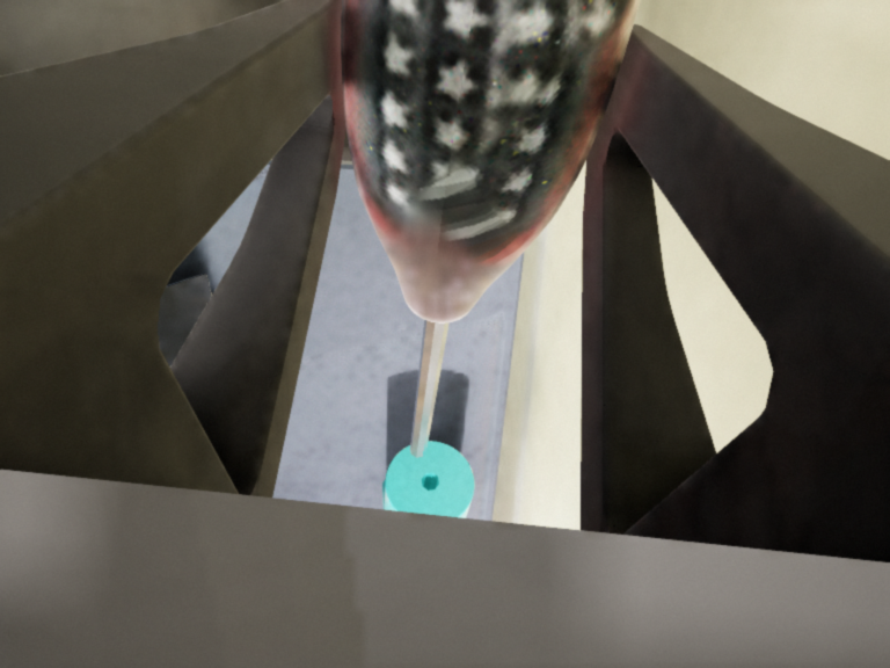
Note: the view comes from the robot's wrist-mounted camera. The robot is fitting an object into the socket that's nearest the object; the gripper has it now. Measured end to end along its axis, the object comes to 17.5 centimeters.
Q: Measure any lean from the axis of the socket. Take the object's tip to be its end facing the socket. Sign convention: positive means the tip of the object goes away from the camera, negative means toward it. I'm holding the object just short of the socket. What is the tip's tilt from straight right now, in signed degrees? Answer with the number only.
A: 4
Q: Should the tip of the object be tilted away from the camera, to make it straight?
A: No
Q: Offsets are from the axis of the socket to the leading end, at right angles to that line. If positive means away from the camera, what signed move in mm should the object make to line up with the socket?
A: +1.7 mm
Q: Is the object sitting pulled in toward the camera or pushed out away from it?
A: Pulled in toward the camera, 1.7 mm.
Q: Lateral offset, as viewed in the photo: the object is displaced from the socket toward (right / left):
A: Left
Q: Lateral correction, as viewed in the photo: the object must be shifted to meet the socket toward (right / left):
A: Right
